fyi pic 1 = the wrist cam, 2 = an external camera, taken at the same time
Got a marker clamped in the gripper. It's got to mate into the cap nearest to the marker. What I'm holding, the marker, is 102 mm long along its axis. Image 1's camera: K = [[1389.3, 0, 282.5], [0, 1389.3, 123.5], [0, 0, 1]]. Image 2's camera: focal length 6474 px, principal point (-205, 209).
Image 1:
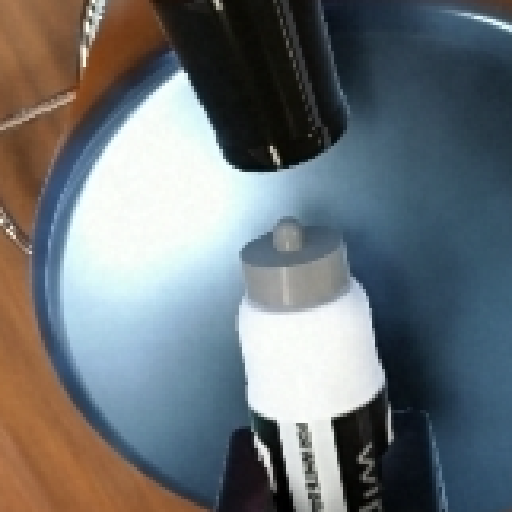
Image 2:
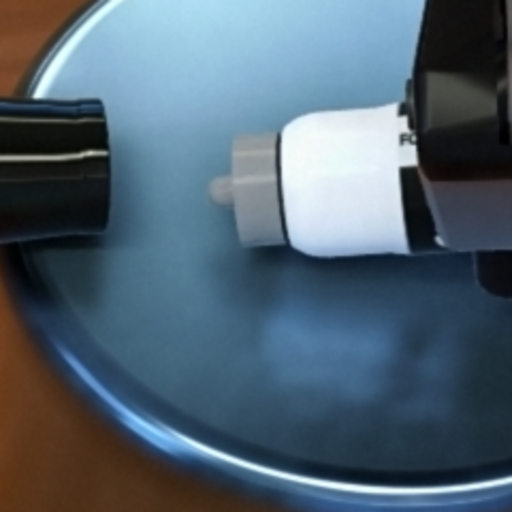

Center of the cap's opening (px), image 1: (286, 135)
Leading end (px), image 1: (286, 217)
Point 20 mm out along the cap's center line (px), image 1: (333, 270)
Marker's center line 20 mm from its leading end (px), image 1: (312, 365)
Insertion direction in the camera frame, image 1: [-0.29, -0.83, -0.47]
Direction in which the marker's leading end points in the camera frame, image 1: [-0.16, -0.94, -0.28]
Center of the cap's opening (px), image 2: (102, 165)
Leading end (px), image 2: (207, 193)
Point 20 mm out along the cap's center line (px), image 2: (275, 159)
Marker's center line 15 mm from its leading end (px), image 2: (337, 183)
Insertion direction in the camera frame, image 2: [-1.00, 0.03, -0.07]
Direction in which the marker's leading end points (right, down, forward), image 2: [-0.98, 0.07, 0.18]
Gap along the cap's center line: 11.7 mm
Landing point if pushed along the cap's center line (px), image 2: (105, 197)
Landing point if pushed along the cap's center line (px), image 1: (256, 137)

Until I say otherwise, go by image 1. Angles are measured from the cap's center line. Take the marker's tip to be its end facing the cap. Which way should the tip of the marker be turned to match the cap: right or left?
Left

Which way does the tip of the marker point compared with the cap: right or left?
Right

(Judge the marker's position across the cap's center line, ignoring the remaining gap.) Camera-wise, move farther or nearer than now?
Nearer

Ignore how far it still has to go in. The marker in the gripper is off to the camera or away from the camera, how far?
Away from the camera, 1.9 mm.

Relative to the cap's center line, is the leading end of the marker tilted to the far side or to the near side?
Far side

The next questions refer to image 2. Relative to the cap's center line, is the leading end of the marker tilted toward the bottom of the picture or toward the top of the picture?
Down

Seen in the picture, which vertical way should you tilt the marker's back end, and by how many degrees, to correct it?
Down, 2.3°
